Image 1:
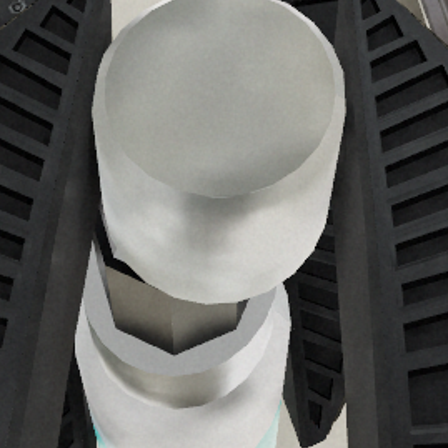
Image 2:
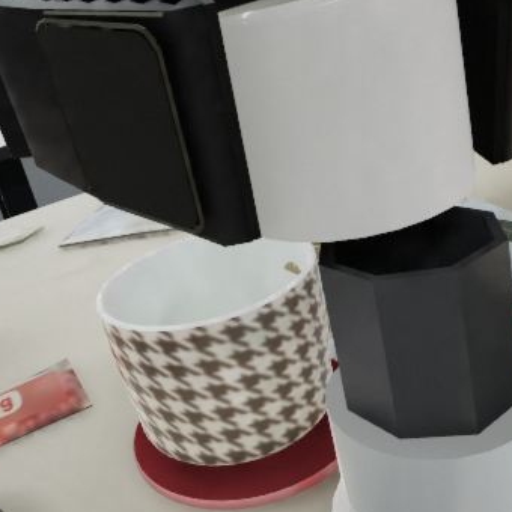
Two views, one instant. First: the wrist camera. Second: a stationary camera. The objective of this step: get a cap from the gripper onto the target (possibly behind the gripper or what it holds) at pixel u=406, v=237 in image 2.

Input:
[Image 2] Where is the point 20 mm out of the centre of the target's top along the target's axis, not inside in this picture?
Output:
(384, 90)
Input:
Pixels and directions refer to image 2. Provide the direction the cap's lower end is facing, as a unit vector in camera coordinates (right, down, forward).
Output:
[0.24, 0.91, 0.33]
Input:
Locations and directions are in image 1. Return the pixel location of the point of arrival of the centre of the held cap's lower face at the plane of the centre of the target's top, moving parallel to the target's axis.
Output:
(217, 212)
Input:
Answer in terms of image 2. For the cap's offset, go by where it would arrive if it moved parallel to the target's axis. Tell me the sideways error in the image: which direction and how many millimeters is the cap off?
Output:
Left, 5.9 mm
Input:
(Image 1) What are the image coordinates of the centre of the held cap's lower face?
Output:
(217, 187)
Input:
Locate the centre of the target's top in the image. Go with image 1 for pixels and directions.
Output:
(176, 201)
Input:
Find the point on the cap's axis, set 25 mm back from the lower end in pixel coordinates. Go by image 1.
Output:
(220, 88)
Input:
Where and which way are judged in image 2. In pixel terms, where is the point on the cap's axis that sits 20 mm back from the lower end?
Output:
(323, 38)
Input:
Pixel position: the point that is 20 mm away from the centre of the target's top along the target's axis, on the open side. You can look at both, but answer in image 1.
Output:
(172, 131)
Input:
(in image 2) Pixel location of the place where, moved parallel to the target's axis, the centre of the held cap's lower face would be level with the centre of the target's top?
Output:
(361, 246)
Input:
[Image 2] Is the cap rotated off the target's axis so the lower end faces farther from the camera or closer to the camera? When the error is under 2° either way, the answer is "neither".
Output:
neither
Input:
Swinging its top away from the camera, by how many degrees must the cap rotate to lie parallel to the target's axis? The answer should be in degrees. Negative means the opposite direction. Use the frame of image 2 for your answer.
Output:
+1.2
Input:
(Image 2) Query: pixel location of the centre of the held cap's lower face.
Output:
(352, 191)
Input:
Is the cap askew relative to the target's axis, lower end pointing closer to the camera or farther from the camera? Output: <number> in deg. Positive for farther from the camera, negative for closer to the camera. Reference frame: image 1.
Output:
-1.0
